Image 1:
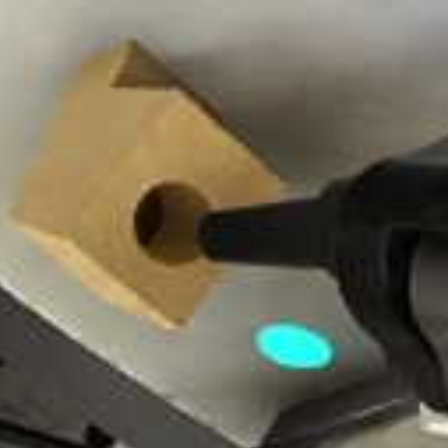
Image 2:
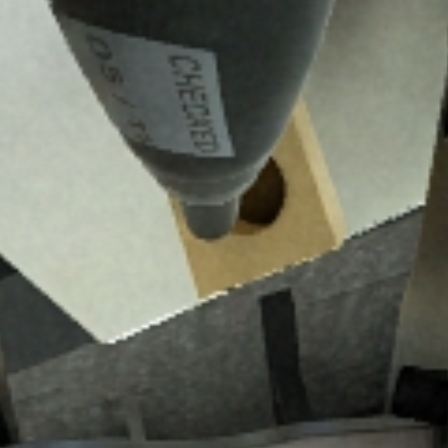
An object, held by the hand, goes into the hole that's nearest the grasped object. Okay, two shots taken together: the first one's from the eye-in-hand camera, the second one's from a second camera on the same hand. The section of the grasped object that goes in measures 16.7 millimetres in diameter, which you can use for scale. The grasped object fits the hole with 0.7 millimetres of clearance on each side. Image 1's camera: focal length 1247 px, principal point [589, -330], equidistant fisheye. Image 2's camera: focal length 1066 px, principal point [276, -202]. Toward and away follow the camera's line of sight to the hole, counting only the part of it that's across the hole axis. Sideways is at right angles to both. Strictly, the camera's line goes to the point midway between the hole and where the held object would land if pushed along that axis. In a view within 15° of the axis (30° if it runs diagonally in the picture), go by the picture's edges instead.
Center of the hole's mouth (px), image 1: [174, 224]
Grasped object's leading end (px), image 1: [216, 237]
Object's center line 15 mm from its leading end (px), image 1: [280, 235]
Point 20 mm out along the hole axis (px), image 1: [215, 233]
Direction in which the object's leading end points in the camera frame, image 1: [-0.91, 0.26, 0.32]
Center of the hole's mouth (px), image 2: [244, 190]
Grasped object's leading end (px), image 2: [210, 214]
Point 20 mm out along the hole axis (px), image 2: [230, 194]
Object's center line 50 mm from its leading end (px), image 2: [203, 93]
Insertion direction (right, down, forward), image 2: [0.12, 0.30, 0.95]
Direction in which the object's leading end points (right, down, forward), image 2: [-0.02, 0.67, 0.74]
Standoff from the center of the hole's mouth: 29 mm
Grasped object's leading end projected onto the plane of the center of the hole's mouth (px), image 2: [233, 206]
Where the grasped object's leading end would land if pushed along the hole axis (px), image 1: [156, 222]
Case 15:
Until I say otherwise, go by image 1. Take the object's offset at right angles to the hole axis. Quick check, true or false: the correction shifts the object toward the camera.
False
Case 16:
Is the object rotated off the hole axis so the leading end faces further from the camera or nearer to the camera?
Nearer
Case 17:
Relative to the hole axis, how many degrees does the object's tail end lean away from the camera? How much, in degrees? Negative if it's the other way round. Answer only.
+23
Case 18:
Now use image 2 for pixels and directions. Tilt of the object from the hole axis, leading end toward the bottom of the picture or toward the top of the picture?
Down
